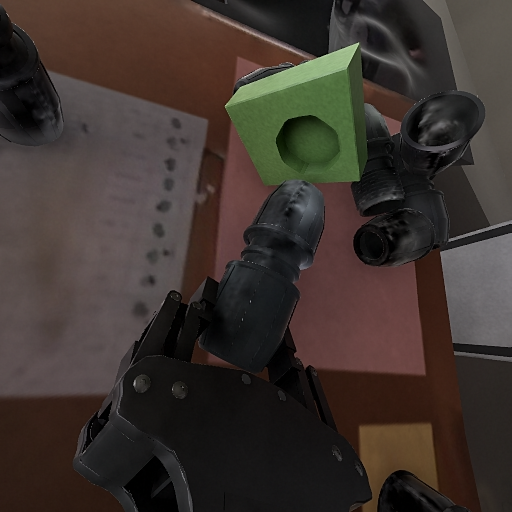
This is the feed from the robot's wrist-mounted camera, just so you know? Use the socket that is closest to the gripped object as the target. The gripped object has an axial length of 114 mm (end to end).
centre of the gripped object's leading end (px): (300, 197)
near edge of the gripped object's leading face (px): (309, 180)
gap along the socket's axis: 17.7 mm
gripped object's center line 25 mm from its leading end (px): (288, 224)
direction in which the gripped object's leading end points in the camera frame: [0.40, -0.83, 0.39]
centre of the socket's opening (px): (306, 148)
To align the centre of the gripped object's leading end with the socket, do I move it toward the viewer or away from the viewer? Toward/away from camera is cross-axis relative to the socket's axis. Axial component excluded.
toward
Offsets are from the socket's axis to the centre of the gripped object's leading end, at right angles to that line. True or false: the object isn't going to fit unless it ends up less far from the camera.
True
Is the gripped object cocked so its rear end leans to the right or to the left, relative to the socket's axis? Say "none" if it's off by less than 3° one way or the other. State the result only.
none
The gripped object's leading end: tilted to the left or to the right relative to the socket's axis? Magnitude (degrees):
0°
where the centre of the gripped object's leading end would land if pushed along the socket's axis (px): (308, 179)
